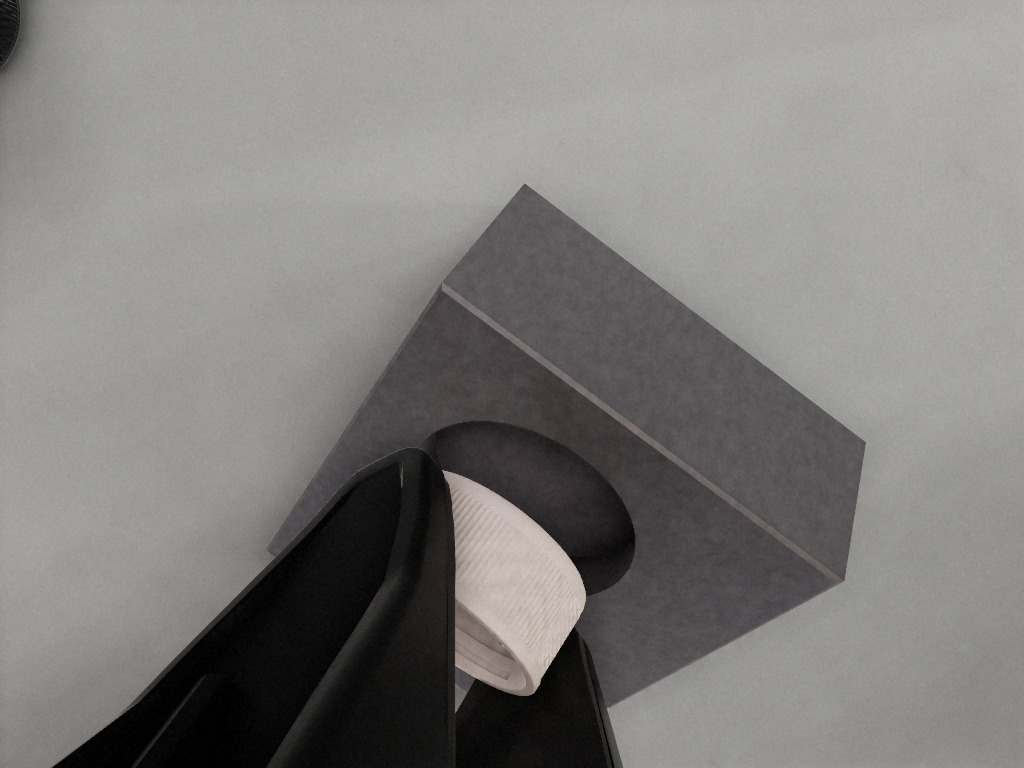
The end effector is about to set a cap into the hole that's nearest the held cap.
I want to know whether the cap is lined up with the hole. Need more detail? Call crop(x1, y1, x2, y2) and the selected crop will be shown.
crop(280, 288, 760, 768)
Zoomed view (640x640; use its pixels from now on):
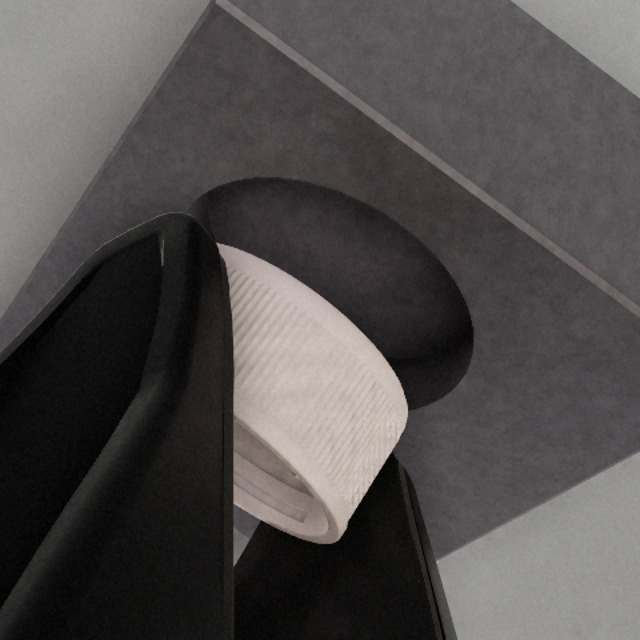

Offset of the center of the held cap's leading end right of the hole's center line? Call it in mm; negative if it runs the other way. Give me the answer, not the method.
-1.0

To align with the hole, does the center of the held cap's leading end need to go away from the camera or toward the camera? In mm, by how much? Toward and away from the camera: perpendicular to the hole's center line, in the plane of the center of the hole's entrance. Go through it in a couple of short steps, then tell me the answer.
Leading end at (290, 332), hole at (318, 302)
Gap along the axis ≈ 6.0 mm
Pushed straight in, it lands at (312, 291)
Its miss has a component of 7.2 px toward the camera
Scale that way ≈ 5.98 px/mm
Offset = 7.2 / 5.98 = 1.2 mm
Answer: Away, 1.2 mm

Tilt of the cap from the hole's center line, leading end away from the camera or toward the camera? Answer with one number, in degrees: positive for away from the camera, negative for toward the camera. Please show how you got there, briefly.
If it were straight, the cap would be seen about 54° from end-on
It's seen about 71° from end-on
Its rear end leans 71 - 54 = 17° away from the camera, so its leading end points toward the camera
Answer: -17

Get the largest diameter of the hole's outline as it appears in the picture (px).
322 px

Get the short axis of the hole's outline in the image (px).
201 px

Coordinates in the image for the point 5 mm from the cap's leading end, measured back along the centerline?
(261, 371)

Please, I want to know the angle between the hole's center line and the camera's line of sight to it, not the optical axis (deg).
52°

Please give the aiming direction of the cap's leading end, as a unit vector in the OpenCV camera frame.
[0.56, -0.69, 0.46]

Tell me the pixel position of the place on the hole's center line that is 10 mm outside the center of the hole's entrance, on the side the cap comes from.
(280, 373)

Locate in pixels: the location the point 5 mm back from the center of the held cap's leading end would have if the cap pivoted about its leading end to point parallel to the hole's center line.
(270, 369)

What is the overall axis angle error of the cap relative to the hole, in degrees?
19°
